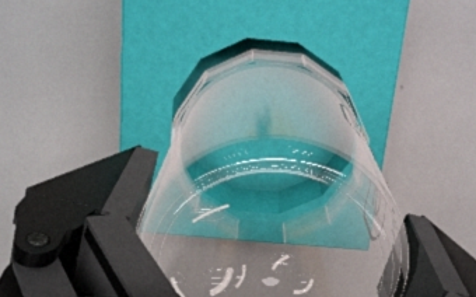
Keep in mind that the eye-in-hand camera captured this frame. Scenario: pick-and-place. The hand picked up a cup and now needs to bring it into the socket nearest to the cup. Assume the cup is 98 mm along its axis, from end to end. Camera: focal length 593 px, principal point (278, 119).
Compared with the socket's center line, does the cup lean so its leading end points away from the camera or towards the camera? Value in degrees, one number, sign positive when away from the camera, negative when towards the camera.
0
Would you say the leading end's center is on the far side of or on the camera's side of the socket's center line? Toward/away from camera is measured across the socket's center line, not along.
far side
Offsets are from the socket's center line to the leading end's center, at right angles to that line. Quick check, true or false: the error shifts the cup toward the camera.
False
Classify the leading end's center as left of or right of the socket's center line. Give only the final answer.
right
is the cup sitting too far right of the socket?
yes
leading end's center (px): (268, 141)
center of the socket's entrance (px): (263, 130)
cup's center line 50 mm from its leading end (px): (269, 194)
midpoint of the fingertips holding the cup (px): (272, 211)
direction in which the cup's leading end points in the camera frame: [-0.02, -0.31, 0.95]
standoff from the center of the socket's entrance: 4.2 mm
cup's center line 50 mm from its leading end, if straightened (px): (268, 194)
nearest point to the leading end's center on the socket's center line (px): (263, 133)
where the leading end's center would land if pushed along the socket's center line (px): (268, 137)
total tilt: 0°
